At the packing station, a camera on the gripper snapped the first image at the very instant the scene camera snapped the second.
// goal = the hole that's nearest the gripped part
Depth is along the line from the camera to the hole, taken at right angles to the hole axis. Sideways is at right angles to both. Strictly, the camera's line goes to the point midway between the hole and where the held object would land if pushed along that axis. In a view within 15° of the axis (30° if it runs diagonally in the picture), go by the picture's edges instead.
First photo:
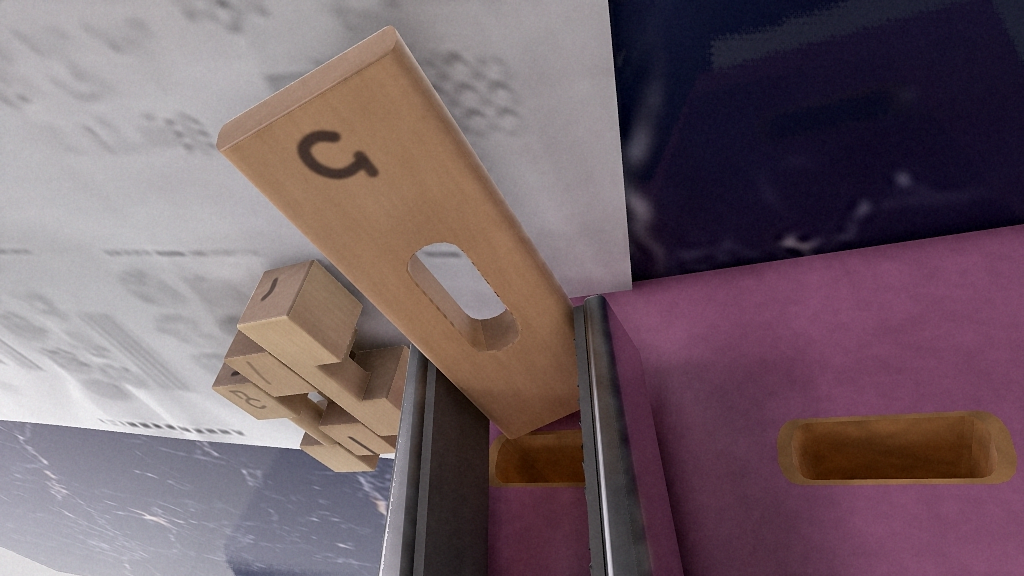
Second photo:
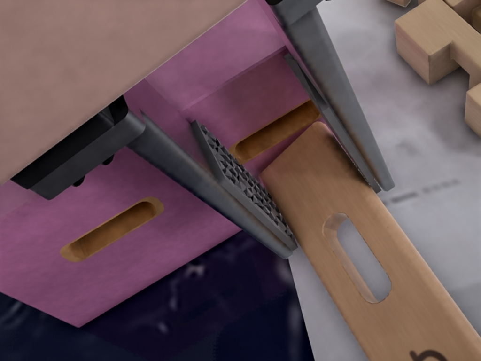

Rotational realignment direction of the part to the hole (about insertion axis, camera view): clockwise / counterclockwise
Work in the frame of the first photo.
clockwise
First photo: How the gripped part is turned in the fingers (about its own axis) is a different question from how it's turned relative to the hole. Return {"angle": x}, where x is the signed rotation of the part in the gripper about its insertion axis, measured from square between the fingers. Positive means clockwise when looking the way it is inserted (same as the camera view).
{"angle": -15}
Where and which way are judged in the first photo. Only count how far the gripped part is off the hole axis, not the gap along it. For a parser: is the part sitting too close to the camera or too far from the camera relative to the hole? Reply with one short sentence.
It is too far from the camera.
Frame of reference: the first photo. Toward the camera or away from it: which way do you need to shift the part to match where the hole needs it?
Toward
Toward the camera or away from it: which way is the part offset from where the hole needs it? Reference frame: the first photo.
Away
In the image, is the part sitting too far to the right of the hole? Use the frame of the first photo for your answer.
Yes
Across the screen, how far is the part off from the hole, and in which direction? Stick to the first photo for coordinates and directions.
8 mm to the right
